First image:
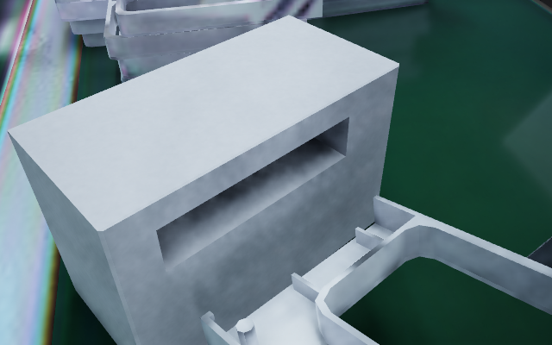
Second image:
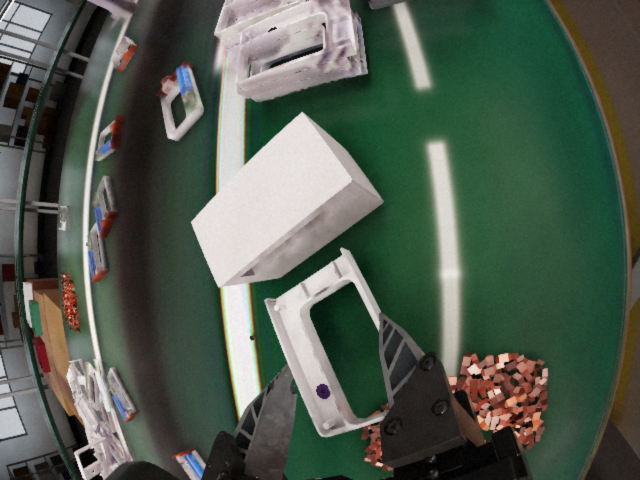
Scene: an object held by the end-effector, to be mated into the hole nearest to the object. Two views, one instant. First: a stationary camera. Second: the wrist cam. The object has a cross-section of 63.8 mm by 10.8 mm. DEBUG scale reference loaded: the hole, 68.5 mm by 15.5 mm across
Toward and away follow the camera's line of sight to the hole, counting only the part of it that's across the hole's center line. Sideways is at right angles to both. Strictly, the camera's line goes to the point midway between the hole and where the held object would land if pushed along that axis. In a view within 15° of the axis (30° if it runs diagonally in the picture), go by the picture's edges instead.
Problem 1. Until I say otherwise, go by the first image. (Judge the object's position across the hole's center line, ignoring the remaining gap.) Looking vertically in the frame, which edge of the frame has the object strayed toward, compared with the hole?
The bottom edge
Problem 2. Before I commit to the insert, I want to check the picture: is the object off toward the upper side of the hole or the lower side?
It's off toward the lower side in the picture.
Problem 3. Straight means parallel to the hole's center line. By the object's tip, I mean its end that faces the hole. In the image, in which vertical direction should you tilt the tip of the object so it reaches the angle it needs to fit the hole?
Up
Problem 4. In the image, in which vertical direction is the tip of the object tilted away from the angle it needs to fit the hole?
Down
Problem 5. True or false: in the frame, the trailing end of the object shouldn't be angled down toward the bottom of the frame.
False
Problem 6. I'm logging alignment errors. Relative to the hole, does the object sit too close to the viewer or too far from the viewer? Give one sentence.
It sits too far from the viewer.
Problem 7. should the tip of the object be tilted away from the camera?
no
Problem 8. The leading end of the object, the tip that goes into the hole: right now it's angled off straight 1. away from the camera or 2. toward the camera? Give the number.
1
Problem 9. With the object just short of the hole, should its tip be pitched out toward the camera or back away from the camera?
Out toward the camera
